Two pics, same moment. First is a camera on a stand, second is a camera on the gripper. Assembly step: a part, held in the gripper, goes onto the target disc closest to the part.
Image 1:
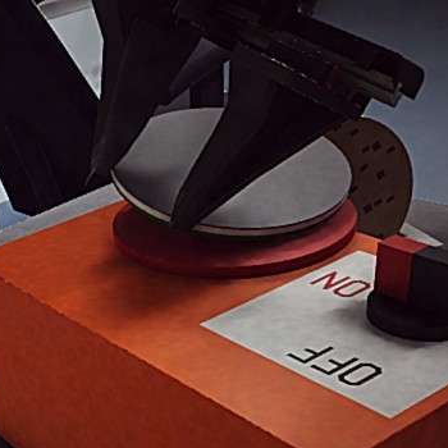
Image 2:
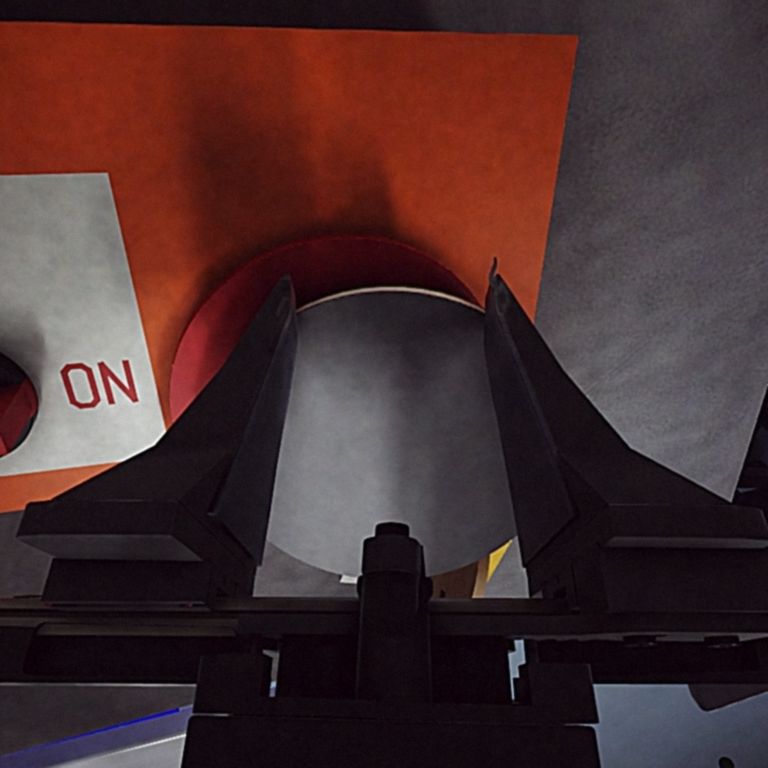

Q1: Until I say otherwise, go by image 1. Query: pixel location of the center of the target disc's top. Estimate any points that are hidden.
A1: (230, 215)
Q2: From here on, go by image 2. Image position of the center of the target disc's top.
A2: (344, 401)
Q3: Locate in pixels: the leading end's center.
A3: (389, 447)
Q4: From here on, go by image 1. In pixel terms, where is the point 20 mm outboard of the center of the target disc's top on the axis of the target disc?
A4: (230, 175)
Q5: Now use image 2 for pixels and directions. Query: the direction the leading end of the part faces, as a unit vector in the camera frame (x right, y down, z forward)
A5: [0.00, -0.48, 0.87]
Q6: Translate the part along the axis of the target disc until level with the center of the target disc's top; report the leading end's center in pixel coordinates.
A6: (379, 421)
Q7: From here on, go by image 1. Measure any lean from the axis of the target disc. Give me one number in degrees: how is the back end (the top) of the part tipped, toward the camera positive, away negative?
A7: +10.2°
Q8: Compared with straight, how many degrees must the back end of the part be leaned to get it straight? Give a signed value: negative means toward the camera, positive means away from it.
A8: +10.2°
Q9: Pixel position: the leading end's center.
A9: (227, 173)
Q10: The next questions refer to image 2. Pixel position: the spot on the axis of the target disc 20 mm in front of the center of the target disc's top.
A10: (354, 434)
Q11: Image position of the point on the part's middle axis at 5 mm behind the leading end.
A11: (389, 456)
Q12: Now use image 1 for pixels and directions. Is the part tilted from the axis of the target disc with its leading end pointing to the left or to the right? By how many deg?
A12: left, 8.6°
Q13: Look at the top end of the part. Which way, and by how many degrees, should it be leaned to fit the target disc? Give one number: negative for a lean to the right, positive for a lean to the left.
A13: +8.6°
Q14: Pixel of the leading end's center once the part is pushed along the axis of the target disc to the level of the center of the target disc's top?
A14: (227, 203)
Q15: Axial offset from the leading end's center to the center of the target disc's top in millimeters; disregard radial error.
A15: 16 mm
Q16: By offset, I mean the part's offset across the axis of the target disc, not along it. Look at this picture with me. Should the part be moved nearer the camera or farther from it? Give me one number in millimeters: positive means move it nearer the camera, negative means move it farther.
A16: +16 mm
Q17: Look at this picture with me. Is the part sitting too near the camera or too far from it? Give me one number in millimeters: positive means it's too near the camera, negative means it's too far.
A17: -16 mm
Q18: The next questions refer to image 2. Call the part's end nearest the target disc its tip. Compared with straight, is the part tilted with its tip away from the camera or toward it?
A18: It's tilted with its tip away from the camera.
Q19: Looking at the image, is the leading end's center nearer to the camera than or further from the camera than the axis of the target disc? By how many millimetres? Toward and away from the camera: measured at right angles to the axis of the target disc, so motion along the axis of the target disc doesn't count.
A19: further, 13 mm
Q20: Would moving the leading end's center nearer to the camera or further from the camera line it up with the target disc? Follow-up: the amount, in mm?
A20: nearer, 13 mm
